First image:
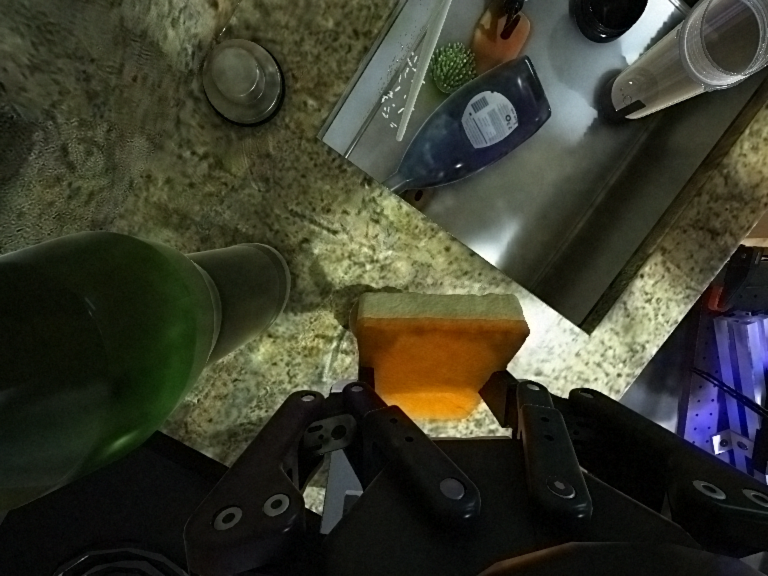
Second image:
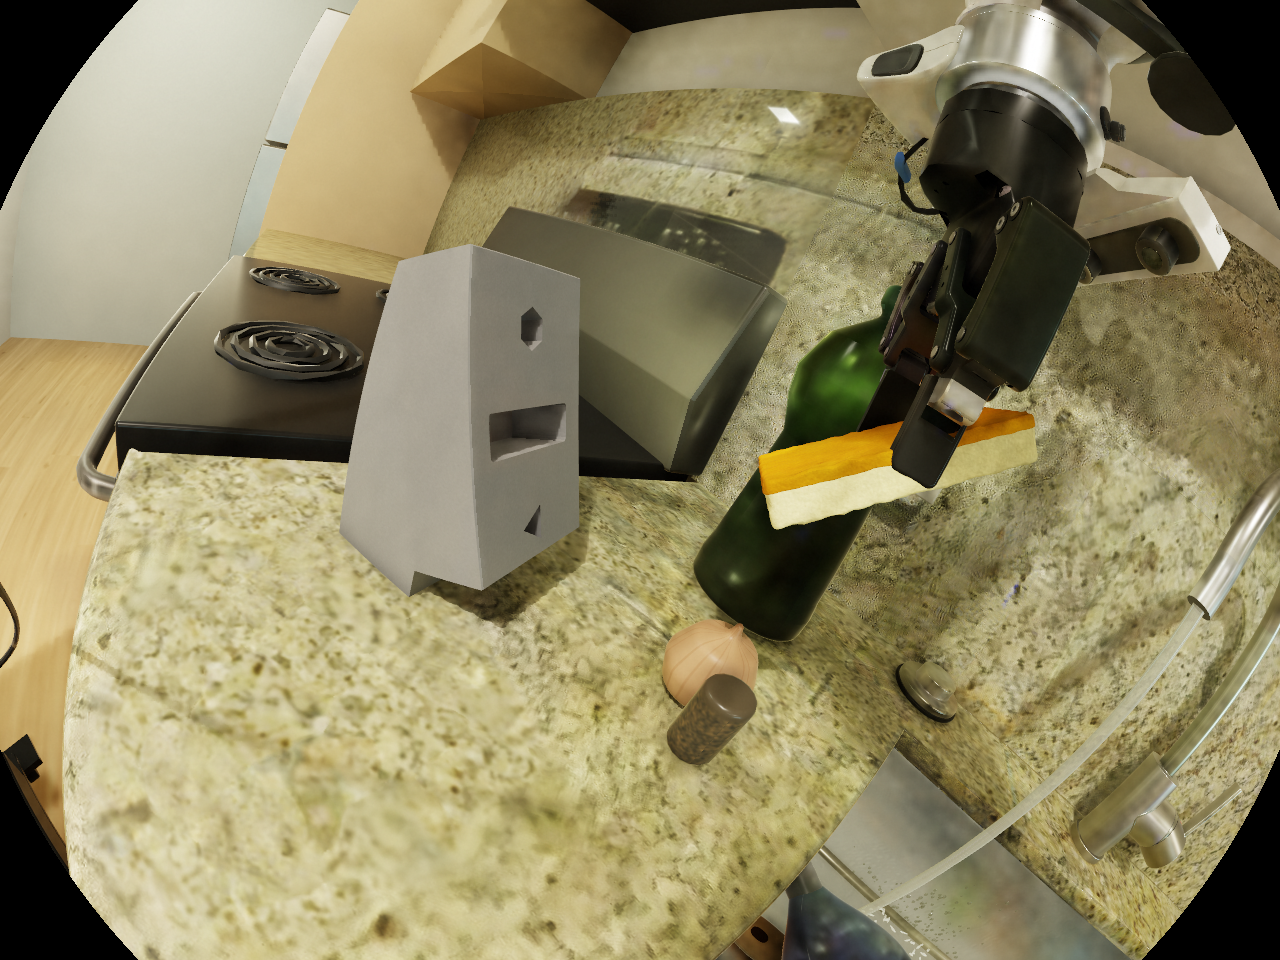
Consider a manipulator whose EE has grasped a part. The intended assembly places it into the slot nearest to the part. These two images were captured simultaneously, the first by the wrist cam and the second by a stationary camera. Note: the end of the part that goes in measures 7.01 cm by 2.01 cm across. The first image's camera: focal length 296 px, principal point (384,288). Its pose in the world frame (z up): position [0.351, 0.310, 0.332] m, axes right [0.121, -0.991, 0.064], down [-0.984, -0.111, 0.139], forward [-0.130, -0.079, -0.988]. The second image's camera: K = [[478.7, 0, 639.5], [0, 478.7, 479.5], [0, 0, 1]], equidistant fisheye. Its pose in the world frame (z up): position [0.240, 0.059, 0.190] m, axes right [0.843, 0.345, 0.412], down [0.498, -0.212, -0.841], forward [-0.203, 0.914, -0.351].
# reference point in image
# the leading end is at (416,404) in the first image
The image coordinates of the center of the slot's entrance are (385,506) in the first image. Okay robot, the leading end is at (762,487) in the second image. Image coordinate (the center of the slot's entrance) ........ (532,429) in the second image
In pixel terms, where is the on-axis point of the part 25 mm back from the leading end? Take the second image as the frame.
(818,474)
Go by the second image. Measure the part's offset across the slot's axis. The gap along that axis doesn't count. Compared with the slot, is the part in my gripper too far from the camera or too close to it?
It's too close to the camera.
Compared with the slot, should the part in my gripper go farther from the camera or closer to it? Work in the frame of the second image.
It should go farther from the camera.
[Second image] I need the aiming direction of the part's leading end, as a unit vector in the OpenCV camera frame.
[-0.93, 0.23, 0.27]
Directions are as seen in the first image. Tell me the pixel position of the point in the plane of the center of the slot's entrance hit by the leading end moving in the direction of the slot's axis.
(391,485)
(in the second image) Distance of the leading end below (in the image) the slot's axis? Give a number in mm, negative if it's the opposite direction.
17.8
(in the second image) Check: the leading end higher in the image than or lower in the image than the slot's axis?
lower
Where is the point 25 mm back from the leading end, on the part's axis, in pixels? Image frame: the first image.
(419,391)
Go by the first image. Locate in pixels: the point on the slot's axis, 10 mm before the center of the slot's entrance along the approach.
(386,501)
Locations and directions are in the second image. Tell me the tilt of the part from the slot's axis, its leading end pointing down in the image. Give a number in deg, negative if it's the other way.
19
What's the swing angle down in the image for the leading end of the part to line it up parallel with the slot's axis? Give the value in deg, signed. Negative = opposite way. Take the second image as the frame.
-19
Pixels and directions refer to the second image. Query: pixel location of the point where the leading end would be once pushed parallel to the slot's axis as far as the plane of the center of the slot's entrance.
(527,463)
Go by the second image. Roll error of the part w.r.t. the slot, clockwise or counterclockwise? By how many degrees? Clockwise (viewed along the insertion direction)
1 deg clockwise
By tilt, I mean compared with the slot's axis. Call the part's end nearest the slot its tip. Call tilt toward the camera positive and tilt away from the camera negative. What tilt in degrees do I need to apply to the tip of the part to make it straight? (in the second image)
-4°
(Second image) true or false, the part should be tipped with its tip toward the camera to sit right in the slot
false
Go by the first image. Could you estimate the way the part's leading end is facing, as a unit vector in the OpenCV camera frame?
[-0.01, 0.64, 0.77]
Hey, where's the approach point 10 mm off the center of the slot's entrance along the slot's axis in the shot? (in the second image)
(548,430)
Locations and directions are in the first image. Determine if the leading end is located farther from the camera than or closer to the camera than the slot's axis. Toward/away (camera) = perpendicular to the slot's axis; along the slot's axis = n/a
farther
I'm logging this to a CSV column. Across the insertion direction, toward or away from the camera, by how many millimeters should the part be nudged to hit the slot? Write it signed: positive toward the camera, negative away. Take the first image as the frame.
17.9
